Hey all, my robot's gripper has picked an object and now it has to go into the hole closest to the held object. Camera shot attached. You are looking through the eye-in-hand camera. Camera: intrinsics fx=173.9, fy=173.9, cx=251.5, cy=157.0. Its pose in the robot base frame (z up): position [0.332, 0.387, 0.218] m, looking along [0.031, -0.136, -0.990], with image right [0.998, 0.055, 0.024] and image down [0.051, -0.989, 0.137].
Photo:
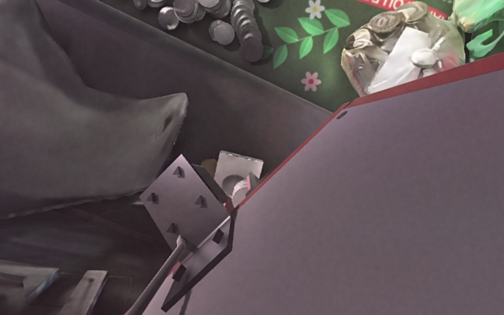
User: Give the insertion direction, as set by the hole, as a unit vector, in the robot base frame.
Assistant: [0.00, 0.00, -1.00]
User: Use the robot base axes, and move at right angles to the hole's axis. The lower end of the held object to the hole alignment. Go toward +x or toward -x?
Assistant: -x
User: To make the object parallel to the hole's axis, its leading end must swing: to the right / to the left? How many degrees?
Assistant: Unclear from this view: probably between 11 degrees left and 18 degrees right. A closer look or another angle would help.
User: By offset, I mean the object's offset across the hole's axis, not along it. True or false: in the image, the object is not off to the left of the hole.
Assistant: True
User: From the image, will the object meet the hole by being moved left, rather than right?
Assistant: Yes
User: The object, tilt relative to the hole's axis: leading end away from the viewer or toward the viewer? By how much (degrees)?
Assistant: Can't tell exactly from this view: probably between 7 degrees toward and 23 degrees away. A closer look or another angle would help.
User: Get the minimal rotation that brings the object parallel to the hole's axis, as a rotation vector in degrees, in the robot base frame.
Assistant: [0, -1, 0]
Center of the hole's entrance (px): (234, 187)
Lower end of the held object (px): (246, 192)
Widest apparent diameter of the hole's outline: 27 px
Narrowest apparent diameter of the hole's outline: 26 px
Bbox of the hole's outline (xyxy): [220, 174, 247, 200]
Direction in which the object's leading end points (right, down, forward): [-0.04, -0.14, 0.99]
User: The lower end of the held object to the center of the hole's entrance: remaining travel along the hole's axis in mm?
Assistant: Hard to tell from this far: roughly 4 to 23 mm. A closer look would help.
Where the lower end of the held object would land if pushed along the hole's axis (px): (246, 189)
